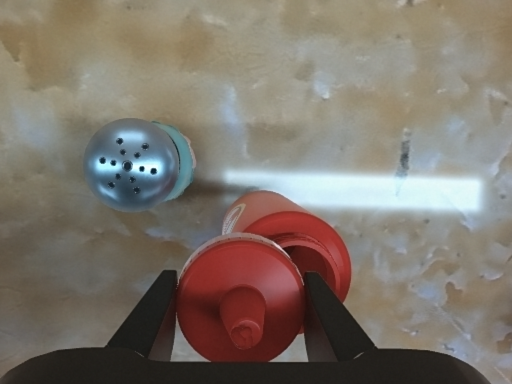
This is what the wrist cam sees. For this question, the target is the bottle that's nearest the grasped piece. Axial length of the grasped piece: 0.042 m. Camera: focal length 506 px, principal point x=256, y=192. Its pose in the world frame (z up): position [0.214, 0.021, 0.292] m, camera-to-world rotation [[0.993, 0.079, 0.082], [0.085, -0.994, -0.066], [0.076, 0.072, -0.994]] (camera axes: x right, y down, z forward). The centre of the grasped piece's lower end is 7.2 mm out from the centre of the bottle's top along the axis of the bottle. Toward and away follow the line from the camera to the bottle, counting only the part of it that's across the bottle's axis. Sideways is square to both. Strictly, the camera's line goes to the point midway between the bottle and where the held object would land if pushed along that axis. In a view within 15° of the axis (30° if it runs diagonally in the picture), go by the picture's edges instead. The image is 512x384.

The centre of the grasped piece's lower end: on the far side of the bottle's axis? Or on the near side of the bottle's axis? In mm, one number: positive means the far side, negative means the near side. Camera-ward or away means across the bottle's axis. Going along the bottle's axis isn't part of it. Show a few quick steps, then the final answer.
Leading end at x=239, y=292, bottle at x=296, y=285
Gap along the axis ≈ 7.2 mm
Pushed straight on, it lands at x=238, y=286
Its miss has a component of 20.1 px to the near side
Scale that way ≈ 2.94 px/mm
Offset = 20.1 / 2.94 = 6.8 mm
Final answer: -6.8
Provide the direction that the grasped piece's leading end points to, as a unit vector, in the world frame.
[0.00, 0.00, -1.00]
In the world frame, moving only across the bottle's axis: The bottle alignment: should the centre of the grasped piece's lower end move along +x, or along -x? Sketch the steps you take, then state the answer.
Move right ≈ 18.1 mm, along [0.90, 0.43, 0.00]
Move to the far side ≈ 6.8 mm, along [0.43, -0.90, 0.00]
x: 18.1 × 0.9 + 6.8 × 0.43 = 19.2 mm
Final answer: +x
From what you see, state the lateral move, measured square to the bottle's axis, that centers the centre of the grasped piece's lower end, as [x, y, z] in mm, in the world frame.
[19.2, 1.6, 0.0]
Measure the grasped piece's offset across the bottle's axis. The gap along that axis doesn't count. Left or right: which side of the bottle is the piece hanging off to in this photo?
left
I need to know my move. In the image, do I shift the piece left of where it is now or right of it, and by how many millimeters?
Right of it, 18.1 mm
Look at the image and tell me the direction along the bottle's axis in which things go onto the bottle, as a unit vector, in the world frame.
[0.00, 0.00, -1.00]
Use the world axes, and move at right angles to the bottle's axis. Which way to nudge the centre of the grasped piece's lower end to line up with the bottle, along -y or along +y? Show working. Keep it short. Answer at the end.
Move right ≈ 18.1 mm, along [0.90, 0.43, 0.00]
Move to the far side ≈ 6.8 mm, along [0.43, -0.90, 0.00]
y: 18.1 × 0.43 + 6.8 × -0.9 = 1.7 mm
Final answer: +y
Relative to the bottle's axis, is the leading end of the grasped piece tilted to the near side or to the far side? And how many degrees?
0°
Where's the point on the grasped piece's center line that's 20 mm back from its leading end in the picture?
x=242, y=312
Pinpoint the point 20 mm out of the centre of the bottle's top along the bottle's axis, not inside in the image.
x=306, y=302
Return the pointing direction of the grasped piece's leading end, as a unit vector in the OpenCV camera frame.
[-0.08, -0.08, 0.99]
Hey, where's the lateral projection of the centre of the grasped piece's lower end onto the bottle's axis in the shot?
x=299, y=291
